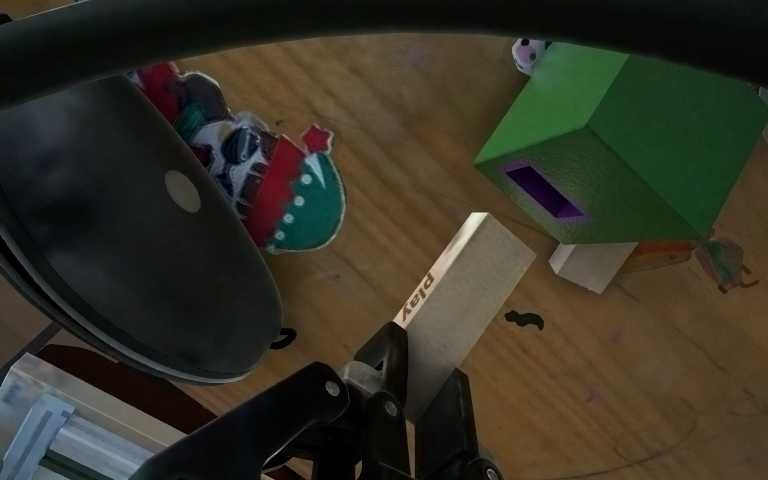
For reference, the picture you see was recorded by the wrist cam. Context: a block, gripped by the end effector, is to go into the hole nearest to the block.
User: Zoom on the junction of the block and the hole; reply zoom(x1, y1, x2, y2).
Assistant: zoom(320, 40, 680, 400)
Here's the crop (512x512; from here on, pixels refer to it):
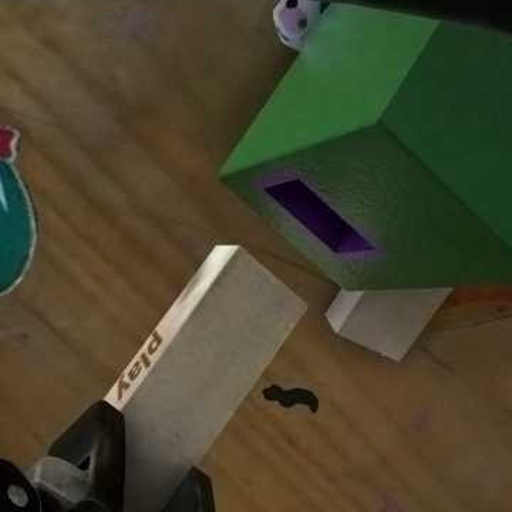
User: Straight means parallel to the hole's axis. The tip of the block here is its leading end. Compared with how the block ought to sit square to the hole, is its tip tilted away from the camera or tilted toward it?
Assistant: Toward it
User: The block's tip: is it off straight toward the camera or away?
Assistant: Toward, by 5°.
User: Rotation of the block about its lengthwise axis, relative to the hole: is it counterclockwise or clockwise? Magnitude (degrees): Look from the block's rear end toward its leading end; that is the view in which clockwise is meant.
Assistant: 0°
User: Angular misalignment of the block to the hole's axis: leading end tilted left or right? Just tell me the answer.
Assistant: Right
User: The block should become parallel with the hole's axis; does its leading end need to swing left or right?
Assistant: Left
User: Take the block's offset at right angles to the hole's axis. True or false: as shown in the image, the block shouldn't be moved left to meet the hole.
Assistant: True
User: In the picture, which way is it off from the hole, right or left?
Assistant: left
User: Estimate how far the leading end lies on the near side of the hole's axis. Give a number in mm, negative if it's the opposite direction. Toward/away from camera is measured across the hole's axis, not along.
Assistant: -14
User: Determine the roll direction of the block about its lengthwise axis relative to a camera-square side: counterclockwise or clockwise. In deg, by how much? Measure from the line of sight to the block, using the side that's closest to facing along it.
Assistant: Clockwise, 25°
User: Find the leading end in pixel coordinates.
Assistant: (262, 274)
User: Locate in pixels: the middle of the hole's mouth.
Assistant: (318, 218)
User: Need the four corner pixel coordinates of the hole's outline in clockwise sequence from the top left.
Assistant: (262, 188), (298, 178), (376, 249), (335, 253)
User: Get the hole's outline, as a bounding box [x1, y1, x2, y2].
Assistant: [262, 178, 376, 253]
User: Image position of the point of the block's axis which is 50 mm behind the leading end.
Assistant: (148, 433)
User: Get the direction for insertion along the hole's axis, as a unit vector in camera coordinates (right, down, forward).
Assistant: [0.56, -0.80, 0.22]
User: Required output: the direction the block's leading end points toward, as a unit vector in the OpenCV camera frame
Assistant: [0.60, -0.79, 0.13]
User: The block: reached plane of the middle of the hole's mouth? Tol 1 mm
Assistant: No
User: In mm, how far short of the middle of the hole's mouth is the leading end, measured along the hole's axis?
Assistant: 15 mm
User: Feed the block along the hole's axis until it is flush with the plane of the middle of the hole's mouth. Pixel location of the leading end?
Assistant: (290, 230)
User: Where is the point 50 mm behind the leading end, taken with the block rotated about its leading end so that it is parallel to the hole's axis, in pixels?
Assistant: (157, 438)
